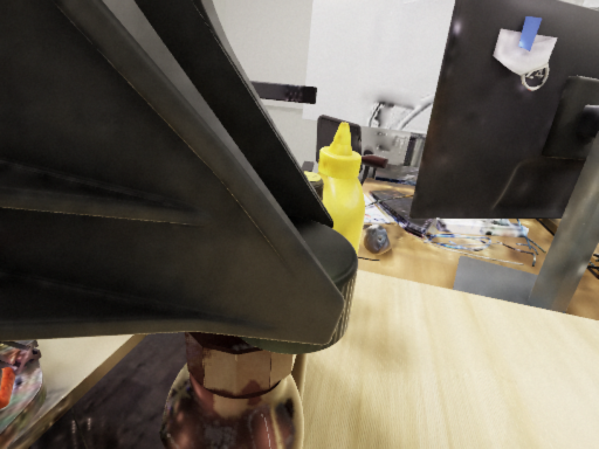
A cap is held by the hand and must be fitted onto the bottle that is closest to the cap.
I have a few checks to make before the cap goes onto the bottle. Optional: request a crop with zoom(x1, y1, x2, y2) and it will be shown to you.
zoom(100, 139, 410, 449)
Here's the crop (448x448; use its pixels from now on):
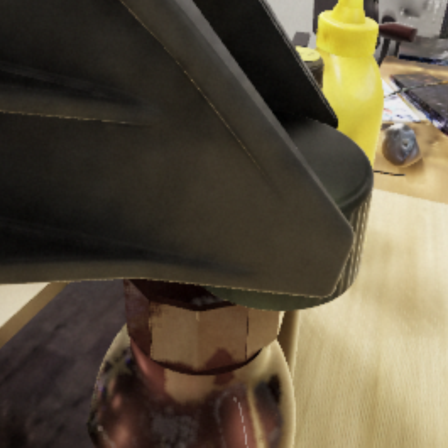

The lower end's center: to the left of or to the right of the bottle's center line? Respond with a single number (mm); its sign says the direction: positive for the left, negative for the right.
-12.7

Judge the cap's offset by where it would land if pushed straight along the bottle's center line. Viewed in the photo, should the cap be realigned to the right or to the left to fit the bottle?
Left
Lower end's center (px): (272, 236)
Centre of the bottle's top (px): (209, 244)
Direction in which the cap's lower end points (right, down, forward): [-0.07, 0.91, 0.40]
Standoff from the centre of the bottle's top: 3.2 mm
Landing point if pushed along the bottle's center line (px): (271, 249)
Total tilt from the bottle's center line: 1 deg
